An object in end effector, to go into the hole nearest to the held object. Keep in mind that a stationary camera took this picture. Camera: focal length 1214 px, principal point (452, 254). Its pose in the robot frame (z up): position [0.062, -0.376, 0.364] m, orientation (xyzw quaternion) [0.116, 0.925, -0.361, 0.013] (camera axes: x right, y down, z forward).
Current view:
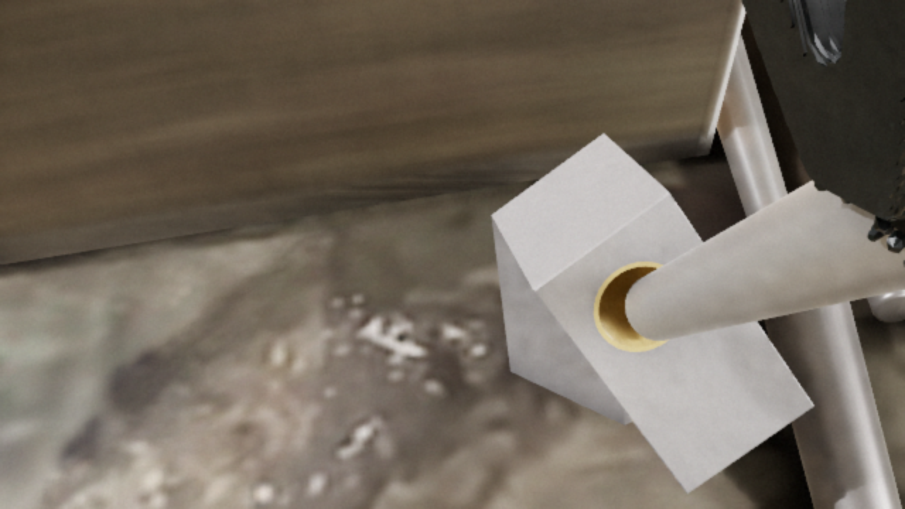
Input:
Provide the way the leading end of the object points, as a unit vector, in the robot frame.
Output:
[0.14, -0.57, -0.81]
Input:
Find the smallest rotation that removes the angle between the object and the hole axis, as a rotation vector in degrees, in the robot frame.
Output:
[-27, 4, -7]
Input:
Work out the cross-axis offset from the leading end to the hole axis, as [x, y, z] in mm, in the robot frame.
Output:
[0.1, 1.7, -3.1]
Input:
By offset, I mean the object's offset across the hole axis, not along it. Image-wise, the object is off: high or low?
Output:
High
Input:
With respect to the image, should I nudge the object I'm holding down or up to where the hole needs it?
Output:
down
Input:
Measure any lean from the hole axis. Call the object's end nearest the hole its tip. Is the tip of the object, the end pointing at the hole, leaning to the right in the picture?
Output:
No
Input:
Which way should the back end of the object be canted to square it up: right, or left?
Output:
It should be canted left.
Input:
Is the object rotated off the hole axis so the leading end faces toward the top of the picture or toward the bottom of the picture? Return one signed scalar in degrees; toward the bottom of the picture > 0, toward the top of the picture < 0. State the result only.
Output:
28
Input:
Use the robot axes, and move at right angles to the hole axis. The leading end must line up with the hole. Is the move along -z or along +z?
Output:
-z
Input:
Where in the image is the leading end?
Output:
(654, 308)
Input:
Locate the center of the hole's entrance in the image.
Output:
(640, 307)
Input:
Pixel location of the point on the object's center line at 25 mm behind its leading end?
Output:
(714, 285)
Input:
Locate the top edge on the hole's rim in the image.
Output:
(643, 266)
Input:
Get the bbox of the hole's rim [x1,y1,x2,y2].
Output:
[598, 266, 682, 347]
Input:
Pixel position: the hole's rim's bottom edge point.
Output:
(638, 347)
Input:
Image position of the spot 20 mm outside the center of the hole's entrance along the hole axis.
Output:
(677, 355)
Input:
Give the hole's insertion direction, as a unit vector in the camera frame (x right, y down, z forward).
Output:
[-0.13, -0.32, 0.94]
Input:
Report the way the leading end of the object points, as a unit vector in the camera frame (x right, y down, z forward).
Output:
[-0.16, 0.17, 0.97]
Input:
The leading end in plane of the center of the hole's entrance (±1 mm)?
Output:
No
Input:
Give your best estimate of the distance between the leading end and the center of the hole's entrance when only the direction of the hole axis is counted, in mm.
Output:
9.5
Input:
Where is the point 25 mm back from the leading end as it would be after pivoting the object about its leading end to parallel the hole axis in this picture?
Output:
(707, 373)
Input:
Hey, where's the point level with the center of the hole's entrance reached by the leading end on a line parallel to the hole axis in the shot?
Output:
(638, 287)
